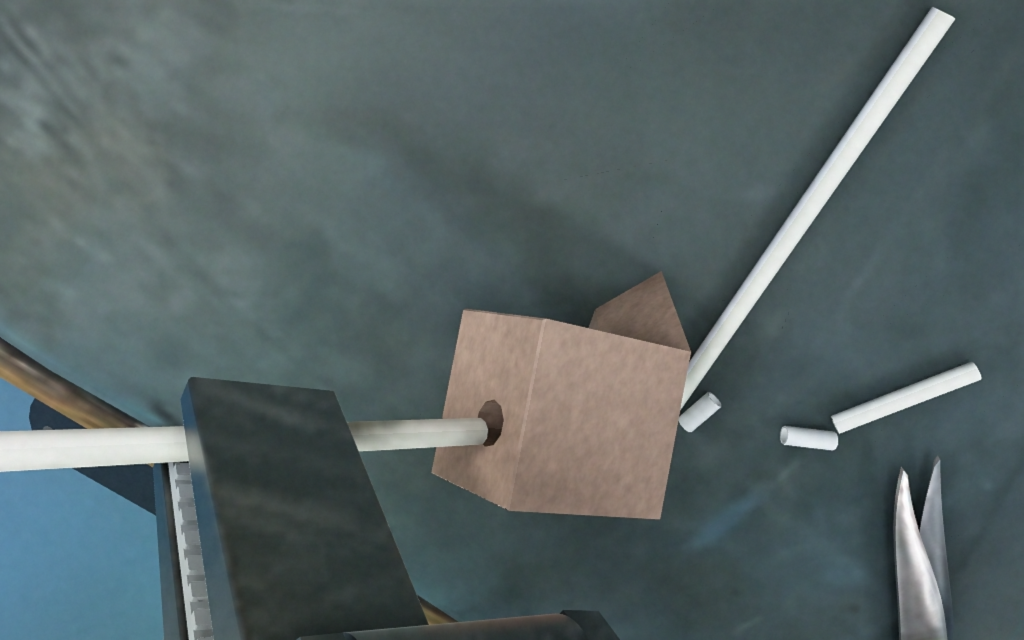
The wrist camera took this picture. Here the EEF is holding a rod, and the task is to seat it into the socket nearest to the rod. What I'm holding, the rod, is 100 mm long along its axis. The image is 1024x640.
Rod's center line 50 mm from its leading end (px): [234, 441]
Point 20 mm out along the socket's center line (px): [400, 411]
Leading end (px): [479, 431]
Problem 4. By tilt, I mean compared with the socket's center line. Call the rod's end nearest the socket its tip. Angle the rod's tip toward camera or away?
toward
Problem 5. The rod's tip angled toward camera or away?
away
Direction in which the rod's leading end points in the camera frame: [0.74, 0.06, 0.67]
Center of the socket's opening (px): [489, 423]
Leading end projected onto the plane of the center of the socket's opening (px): [484, 431]
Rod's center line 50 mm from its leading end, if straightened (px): [225, 400]
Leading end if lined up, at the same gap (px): [483, 422]
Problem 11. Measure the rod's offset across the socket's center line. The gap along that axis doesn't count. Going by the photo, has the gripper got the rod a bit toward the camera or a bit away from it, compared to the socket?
A bit away from the camera, 1.2 mm.
